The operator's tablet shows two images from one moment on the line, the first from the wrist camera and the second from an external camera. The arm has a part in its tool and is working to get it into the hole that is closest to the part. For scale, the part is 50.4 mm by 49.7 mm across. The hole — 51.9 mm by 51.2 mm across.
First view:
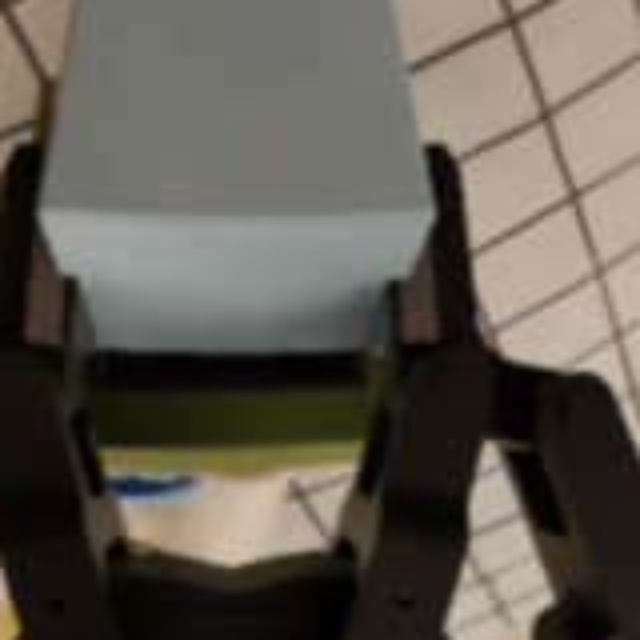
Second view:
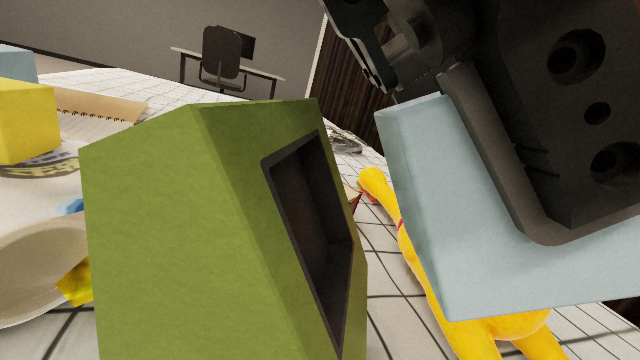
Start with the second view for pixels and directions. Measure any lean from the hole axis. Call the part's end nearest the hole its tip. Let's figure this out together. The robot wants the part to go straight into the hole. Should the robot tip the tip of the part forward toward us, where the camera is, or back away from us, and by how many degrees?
Back away from us, 4 degrees.
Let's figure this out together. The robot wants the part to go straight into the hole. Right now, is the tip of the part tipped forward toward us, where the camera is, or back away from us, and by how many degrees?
Forward toward us, 4 degrees.
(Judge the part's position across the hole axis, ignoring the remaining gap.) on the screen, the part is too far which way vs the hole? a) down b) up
b
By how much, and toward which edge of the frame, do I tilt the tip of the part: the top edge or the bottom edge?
3° toward the top edge
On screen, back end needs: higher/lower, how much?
Lower, 3°
